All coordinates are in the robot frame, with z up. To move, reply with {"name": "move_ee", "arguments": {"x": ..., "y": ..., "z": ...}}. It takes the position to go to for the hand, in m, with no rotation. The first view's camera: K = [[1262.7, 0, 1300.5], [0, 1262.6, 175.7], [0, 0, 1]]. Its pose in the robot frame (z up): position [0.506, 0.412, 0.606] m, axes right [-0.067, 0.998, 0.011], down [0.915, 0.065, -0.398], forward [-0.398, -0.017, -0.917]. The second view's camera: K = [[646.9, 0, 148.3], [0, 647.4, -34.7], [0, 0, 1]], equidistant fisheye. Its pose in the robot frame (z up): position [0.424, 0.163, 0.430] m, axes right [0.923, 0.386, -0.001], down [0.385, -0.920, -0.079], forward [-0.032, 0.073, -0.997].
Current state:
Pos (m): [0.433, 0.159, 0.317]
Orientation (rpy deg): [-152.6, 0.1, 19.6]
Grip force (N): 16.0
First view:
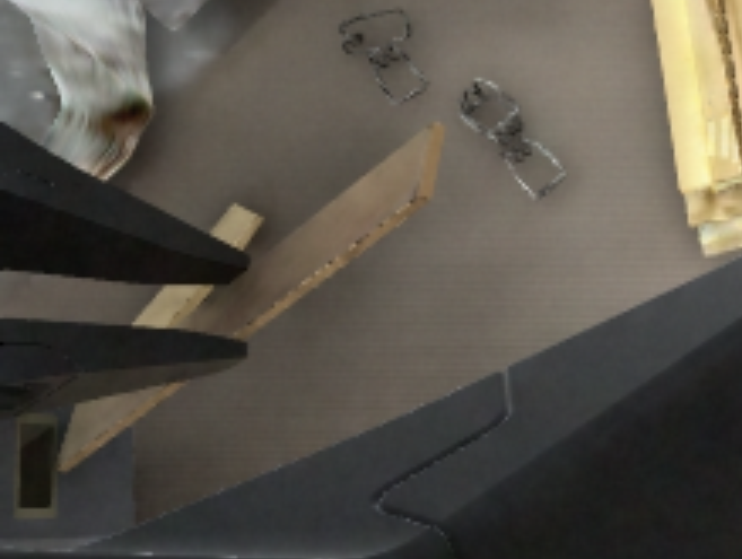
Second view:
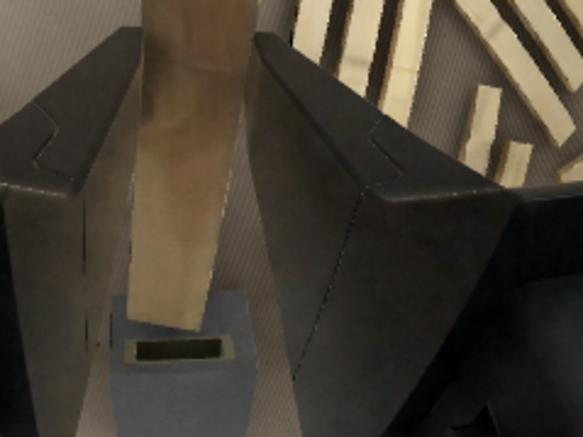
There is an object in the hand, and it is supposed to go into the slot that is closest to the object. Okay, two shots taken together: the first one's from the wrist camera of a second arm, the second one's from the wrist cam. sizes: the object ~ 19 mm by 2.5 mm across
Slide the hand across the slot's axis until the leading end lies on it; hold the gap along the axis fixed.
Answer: {"name": "move_ee", "arguments": {"x": 0.437, "y": 0.159, "z": 0.320}}

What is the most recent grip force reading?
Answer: 16.0 N
